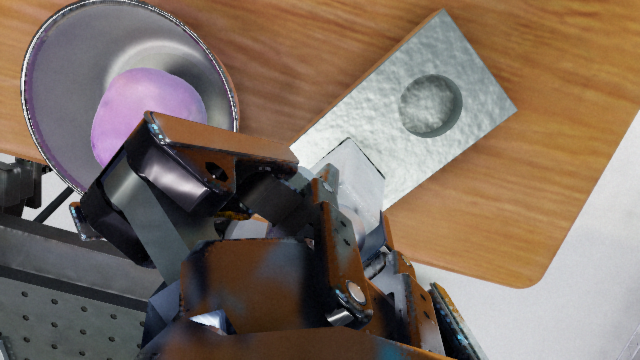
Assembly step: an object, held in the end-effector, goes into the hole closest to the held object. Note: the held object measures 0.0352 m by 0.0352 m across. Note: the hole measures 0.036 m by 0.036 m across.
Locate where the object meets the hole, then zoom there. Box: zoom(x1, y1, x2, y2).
zoom(250, 70, 410, 230)
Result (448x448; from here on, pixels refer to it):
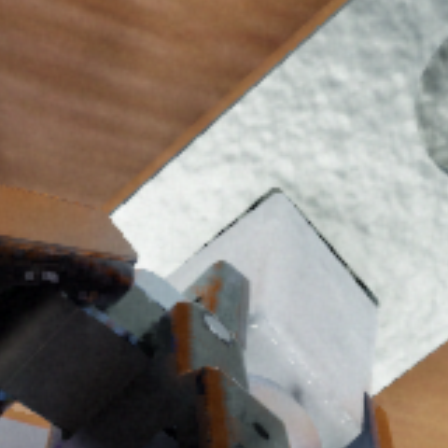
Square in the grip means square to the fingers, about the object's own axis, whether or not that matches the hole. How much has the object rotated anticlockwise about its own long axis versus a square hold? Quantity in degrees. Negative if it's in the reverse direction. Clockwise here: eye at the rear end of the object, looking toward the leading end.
-6.6
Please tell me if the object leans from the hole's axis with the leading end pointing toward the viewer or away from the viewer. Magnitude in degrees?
toward, 2.4°
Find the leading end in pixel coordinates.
[267, 299]
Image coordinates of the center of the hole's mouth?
[267, 297]
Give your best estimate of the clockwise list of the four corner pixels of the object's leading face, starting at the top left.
[154, 284], [280, 187], [382, 313], [254, 401]
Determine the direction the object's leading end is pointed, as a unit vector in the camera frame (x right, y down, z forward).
[0.13, -0.37, 0.92]
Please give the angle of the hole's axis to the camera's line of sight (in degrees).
18.6°
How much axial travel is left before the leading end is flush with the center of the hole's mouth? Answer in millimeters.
3 mm
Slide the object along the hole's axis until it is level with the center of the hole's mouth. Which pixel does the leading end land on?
[267, 294]
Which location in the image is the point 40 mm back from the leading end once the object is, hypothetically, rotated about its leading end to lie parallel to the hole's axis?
[270, 371]
